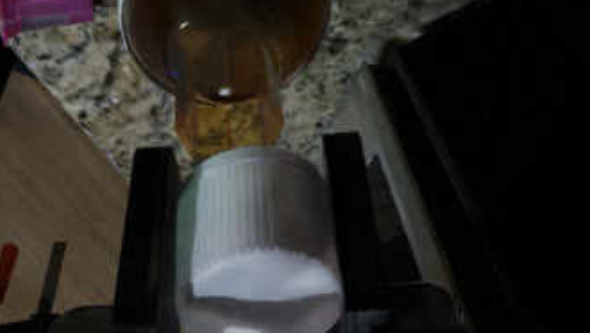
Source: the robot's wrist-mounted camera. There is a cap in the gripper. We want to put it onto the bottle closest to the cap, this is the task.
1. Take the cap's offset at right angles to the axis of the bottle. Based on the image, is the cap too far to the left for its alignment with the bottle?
No
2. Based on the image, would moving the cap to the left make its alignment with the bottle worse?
No
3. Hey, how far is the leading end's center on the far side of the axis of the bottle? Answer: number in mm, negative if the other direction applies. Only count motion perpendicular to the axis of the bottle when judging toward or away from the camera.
-0.8
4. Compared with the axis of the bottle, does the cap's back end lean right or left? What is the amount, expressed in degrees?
0°
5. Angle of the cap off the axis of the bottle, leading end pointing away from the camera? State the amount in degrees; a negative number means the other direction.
-2
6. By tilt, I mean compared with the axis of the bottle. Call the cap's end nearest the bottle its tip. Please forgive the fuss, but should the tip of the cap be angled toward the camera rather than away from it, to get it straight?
No
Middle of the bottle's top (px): (230, 127)
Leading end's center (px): (252, 201)
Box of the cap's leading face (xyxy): [177, 145, 326, 249]
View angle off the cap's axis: 48°
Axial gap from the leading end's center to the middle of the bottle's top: 24.6 mm
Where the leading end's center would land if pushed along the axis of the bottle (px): (243, 123)
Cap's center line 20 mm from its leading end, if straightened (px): (261, 284)
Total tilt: 2°
